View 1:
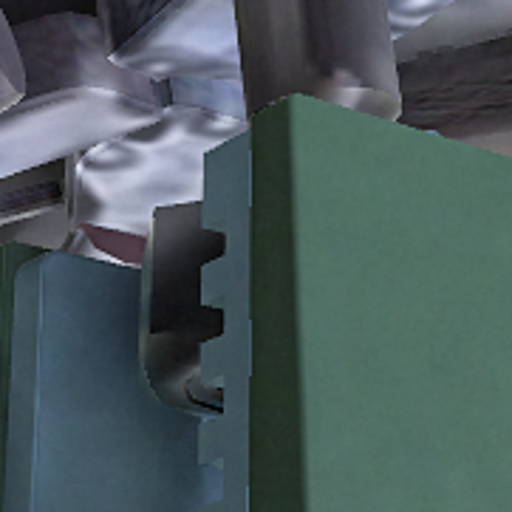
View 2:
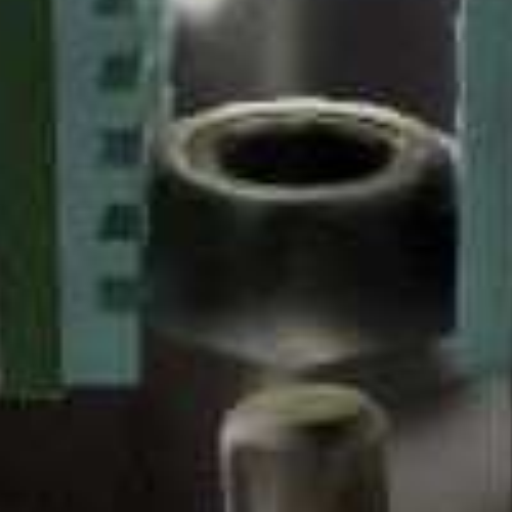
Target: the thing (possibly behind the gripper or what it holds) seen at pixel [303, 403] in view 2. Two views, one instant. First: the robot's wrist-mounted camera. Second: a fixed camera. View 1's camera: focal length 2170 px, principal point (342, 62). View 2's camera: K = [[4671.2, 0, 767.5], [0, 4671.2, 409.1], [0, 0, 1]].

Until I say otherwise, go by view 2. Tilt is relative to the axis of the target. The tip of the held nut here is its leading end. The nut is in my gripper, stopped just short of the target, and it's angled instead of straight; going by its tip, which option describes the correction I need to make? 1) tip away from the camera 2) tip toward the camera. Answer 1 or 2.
2
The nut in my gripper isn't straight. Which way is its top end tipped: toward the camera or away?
Toward the camera.
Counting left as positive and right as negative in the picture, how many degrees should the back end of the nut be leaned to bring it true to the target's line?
3°
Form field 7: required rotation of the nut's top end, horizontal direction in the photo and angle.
Left, 3°
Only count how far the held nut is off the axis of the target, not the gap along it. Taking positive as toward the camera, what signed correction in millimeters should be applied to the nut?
-2.9 mm
